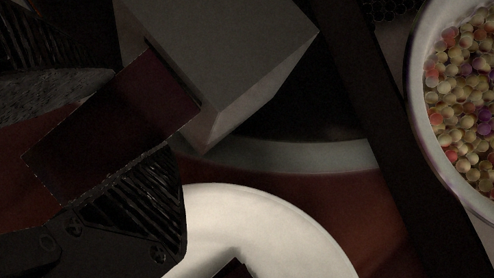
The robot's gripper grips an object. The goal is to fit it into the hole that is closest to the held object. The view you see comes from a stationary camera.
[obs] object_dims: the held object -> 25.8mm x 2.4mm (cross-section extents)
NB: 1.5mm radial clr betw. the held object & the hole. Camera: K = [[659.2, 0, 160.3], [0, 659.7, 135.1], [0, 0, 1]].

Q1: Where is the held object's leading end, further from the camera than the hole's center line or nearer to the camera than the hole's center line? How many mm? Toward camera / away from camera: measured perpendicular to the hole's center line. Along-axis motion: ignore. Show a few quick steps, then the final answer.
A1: Leading end at [176, 78], hole at [172, 71]
Gap along the axis ≈ 1.7 mm
Pushed straight in, it lands at [180, 75]
Its miss has a component of 3.5 px nearer to the camera
Scale that way ≈ 0.65 px/mm
Offset = 3.5 / 0.65 = 5.4 mm
Answer: Nearer, 5.4 mm
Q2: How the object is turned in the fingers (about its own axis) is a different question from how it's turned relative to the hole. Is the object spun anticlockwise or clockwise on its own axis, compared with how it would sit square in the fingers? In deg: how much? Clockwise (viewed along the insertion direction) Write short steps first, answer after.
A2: Across its leading end, its midline runs from [149, 46] to [202, 110]
Square in the fingers, that would run from [151, 46] to [201, 111]
So it's rolled about 11° clockwise
Answer: Clockwise, 11 degrees
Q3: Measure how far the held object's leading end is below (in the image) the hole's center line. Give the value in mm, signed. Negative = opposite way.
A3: 2.6
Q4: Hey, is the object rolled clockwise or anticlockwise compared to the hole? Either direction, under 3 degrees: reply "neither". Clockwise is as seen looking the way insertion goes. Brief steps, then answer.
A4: Across its leading end, its midline runs from [149, 46] to [202, 110]
Matched to the hole, that would run from [151, 47] to [201, 111]
So it's rolled about 14° clockwise
Answer: Clockwise
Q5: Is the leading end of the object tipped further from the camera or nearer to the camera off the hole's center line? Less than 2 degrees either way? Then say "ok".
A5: Nearer
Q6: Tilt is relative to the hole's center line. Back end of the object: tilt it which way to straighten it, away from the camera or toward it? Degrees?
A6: Toward the camera, 19°
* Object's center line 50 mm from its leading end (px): [57, 175]
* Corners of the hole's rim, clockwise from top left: [143, 35], [202, 103], [201, 107], [144, 41]
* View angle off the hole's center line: 78 degrees
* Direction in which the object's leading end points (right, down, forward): [0.77, -0.61, -0.19]
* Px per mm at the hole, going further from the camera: 0.6
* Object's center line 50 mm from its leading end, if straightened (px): [48, 180]
